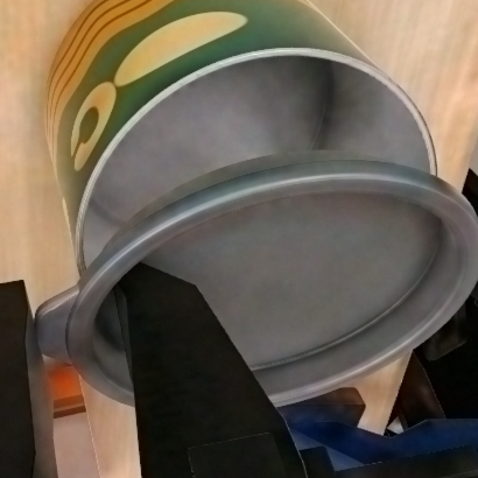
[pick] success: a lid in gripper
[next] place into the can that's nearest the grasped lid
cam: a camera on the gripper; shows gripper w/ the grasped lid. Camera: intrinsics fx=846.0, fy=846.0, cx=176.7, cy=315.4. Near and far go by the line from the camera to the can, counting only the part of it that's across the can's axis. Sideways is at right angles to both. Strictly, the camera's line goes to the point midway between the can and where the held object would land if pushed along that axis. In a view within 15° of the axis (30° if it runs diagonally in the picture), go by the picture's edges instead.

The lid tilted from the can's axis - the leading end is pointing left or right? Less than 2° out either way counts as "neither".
Right

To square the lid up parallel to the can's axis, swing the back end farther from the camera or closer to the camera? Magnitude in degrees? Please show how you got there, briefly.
If it were straight, the lid would be seen about 40° from end-on
It's seen about 57° from end-on
Its back end leans 57 - 40 = 17° farther from the camera, so its leading end points closer to the camera
So: Closer, 17°

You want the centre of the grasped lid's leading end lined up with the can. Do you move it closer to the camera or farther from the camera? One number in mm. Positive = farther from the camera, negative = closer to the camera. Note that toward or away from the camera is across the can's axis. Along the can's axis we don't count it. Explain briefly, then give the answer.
Leading end at [263, 274], can at [261, 231]
Gap along the axis ≈ 9.9 mm
Pushed straight in, it lands at [246, 241]
Its miss has a component of 1.6 px farther from the camera
Scale that way ≈ 4.58 px/mm
Offset = 1.6 / 4.58 = 0.3 mm
So: -0.3

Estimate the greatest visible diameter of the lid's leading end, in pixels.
362 px

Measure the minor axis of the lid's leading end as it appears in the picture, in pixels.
198 px

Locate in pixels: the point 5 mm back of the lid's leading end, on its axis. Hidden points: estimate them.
[271, 299]

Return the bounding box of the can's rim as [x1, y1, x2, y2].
[83, 56, 430, 365]

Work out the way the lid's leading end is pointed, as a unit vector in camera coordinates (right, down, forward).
[-0.19, -0.83, 0.52]

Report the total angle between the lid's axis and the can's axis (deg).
19°
